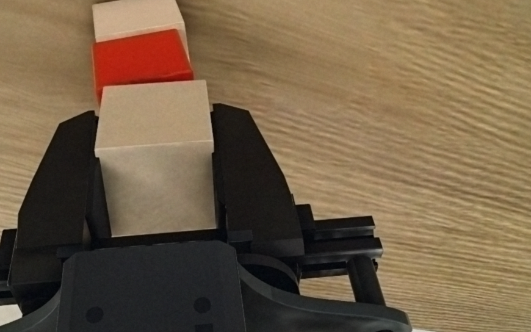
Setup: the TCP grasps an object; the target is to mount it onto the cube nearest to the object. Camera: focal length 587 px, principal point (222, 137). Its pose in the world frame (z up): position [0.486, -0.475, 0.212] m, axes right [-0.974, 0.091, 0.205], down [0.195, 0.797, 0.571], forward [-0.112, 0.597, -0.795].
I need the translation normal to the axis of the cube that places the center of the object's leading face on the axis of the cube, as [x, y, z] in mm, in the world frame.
[1.9, 1.5, 0.0]
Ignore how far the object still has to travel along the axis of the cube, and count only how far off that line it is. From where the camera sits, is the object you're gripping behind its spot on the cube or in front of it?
In front
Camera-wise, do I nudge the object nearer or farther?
farther
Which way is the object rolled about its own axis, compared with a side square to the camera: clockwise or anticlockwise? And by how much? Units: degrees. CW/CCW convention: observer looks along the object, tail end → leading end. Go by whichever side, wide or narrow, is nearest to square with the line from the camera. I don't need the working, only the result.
Anticlockwise, 5°
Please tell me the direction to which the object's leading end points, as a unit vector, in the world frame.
[-0.12, 0.01, -0.99]
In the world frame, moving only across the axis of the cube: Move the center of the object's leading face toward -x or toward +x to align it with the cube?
+x
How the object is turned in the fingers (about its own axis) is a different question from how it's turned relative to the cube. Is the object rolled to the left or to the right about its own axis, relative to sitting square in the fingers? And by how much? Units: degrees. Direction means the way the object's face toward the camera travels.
0°
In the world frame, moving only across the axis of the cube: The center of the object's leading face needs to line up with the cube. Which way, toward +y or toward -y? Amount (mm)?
+y, 2 mm
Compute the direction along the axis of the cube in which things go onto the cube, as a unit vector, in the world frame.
[0.00, 0.00, -1.00]
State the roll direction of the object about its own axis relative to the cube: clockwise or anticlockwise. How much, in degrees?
Clockwise, 4°
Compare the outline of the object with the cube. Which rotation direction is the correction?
Counterclockwise
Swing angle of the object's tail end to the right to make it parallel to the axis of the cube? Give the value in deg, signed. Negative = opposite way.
+7
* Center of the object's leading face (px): (159, 124)
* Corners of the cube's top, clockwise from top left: (92, 88), (193, 69), (204, 146), (112, 164)
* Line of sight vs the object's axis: 35°
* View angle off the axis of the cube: 34°
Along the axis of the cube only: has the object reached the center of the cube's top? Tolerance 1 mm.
No
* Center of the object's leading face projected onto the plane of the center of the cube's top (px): (156, 113)
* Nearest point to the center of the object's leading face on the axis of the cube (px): (153, 130)
